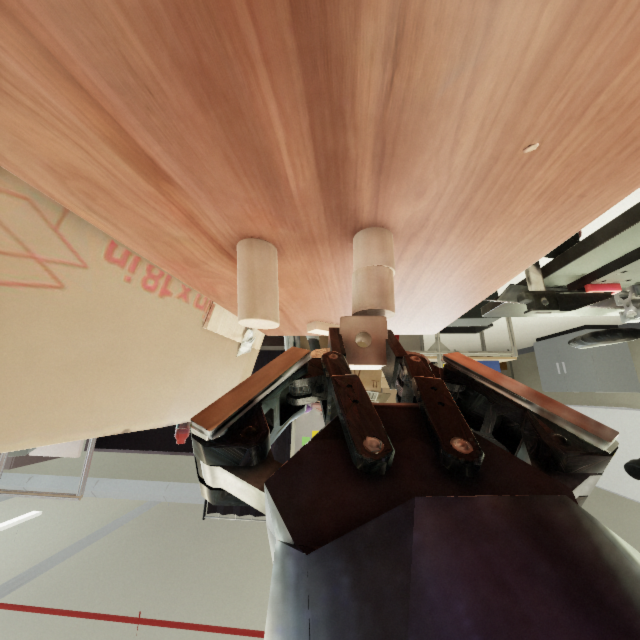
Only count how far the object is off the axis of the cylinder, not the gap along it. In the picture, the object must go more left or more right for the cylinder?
More right
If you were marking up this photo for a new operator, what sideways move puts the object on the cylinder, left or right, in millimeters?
Right, 7.9 mm
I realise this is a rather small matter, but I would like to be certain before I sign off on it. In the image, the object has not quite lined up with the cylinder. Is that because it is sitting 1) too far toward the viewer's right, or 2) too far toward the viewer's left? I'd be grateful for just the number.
2
